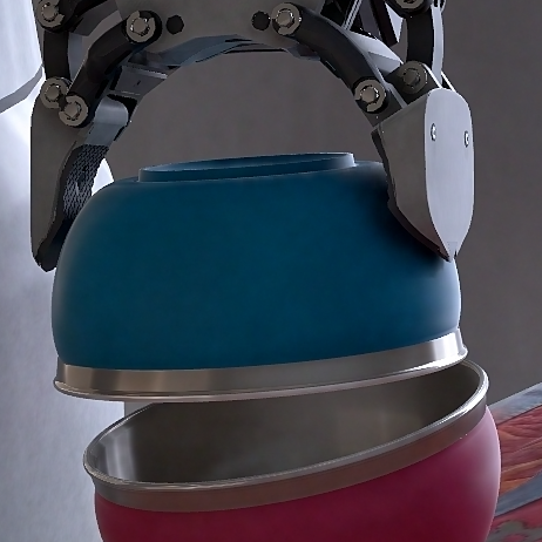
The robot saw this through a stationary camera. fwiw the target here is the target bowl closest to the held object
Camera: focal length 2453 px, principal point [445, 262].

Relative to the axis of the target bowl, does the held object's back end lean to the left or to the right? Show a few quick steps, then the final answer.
Bottom at [261, 369]
50 mm back along its center line: [249, 201]
If it were straight, that would be at [228, 206]
The difference has a component of 21.5 px to the right
At about 3.42 px/mm, that's 21.5 / 3.42 = 6.3 mm
Its back end leans asin(6.3 / 50) = 7° that way, so its bottom points to the left
Final answer: Right

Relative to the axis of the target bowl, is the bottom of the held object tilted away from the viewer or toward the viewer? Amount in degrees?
Toward, 7 degrees

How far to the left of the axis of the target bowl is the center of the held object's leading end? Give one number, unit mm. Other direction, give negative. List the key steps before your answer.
Bottom at [261, 369], target bowl at [285, 412]
Gap along the axis ≈ 13.8 mm
Pushed straight on, it lands at [270, 413]
Its miss has a component of 14.2 px to the left
Scale that way ≈ 3.38 px/mm
Offset = 14.2 / 3.38 = 4.2 mm
Final answer: 4.2

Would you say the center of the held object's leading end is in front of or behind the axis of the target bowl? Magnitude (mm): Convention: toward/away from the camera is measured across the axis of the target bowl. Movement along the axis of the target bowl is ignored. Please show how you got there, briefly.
Bottom at [261, 369], target bowl at [285, 412]
Gap along the axis ≈ 13.8 mm
Pushed straight on, it lands at [270, 413]
Its miss has a component of 2.2 px away from the viewer
Scale that way ≈ 0.88 px/mm
Offset = 2.2 / 0.88 = 2.5 mm
Final answer: Behind, 2.5 mm
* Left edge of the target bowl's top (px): [81, 455]
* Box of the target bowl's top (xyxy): [82, 349, 487, 484]
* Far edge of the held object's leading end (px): [254, 345]
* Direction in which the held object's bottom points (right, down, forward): [0.07, 0.99, 0.09]
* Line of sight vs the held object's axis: 83 degrees
